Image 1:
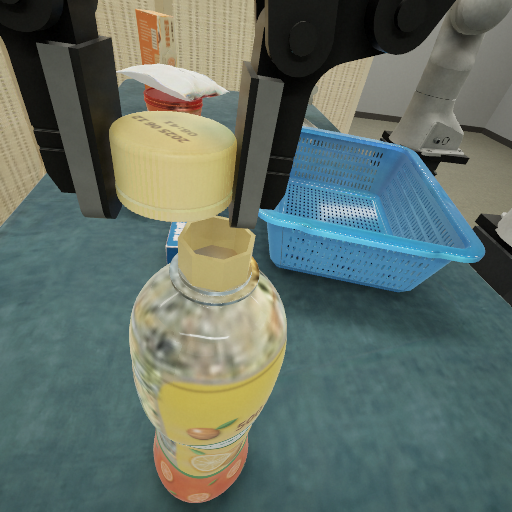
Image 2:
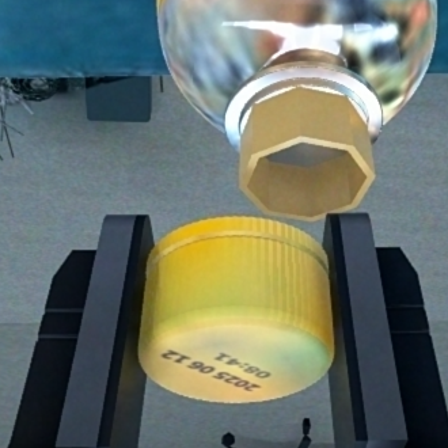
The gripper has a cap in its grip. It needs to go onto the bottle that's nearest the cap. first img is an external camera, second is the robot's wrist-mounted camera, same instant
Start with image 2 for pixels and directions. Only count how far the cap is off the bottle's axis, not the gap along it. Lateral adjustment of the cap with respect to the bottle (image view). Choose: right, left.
Right

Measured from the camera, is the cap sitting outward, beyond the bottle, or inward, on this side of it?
Outward
